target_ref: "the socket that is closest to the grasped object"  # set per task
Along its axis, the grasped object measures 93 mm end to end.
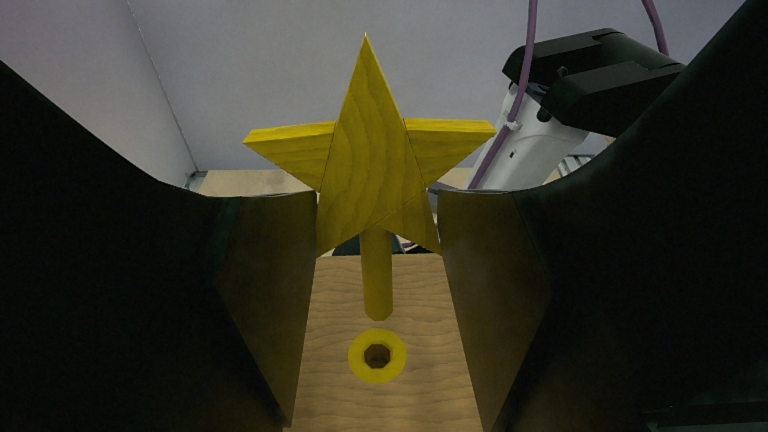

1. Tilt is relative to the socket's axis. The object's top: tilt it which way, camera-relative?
Toward the camera.
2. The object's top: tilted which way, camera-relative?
Away from the camera.
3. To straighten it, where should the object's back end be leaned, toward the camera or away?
It should be leaned toward the camera.
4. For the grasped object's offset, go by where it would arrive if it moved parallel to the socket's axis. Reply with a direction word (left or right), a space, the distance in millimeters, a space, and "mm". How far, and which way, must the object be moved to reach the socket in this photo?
left 2 mm
